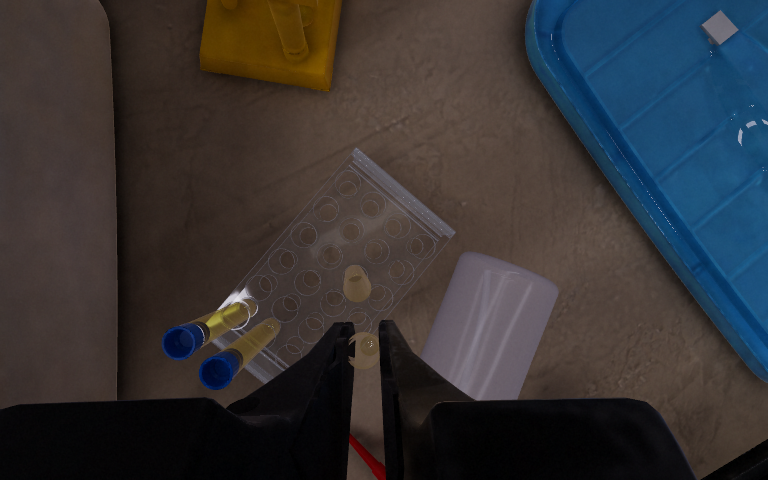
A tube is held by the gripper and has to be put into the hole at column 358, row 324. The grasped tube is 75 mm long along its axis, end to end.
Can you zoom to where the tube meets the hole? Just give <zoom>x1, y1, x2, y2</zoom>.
<zoom>320, 280, 440, 400</zoom>
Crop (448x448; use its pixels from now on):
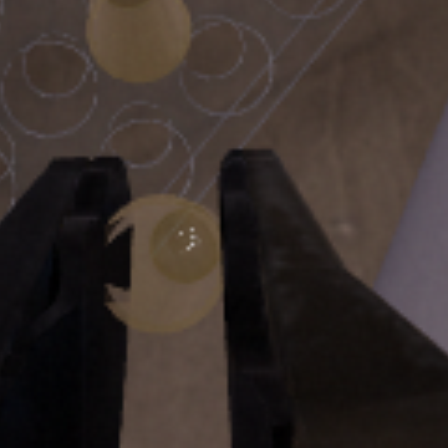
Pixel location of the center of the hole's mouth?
(144, 167)
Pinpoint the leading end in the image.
(186, 244)
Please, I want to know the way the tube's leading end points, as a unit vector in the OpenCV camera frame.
[0.00, 0.24, 0.97]
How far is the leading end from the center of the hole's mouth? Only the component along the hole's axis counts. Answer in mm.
Unclear from nearly end-on: about 0 to 20 mm. A side view would settle it.
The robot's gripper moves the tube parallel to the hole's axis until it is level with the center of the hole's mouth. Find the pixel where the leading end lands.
(182, 225)
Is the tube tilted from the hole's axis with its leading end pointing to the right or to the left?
right
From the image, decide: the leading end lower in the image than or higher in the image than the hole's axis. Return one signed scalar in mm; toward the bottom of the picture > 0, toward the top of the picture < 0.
8.5
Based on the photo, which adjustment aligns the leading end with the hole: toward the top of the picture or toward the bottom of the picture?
up
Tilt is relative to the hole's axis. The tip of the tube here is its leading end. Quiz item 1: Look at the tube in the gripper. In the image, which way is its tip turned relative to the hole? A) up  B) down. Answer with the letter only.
B
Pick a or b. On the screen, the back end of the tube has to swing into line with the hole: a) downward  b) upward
a
